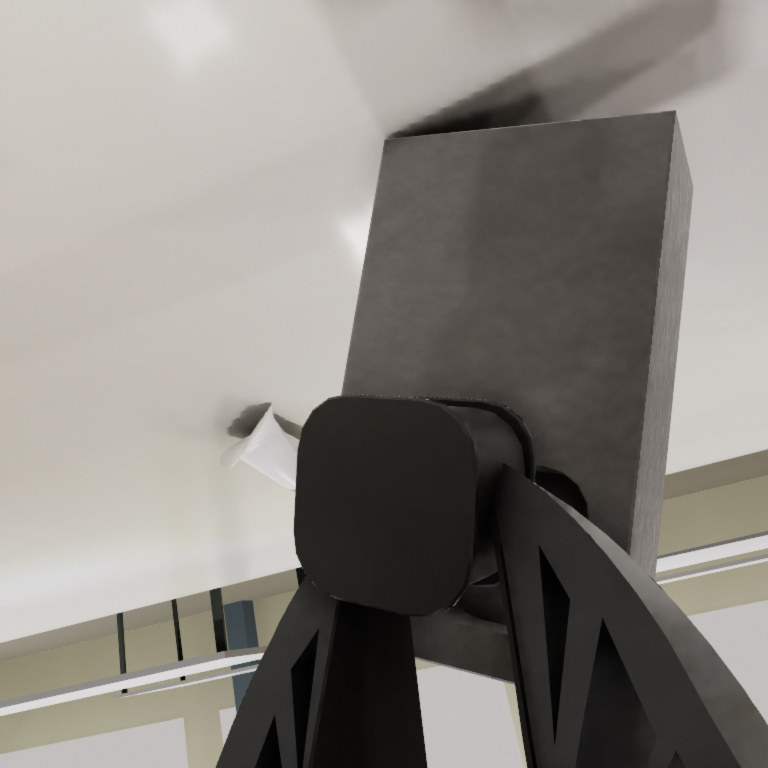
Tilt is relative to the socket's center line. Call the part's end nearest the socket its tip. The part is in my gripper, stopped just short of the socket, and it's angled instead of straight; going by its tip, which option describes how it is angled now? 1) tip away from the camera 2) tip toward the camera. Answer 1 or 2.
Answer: 2
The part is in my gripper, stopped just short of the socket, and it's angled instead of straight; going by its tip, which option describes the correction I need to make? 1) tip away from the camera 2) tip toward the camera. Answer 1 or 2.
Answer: 1
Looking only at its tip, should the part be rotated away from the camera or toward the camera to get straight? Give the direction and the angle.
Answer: Away from the camera, 3.7°
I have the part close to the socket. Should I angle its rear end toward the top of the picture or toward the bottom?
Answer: Top
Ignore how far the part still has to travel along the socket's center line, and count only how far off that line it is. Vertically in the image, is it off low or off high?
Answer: High
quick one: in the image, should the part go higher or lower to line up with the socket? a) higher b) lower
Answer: b
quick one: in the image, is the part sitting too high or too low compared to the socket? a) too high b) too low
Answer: a
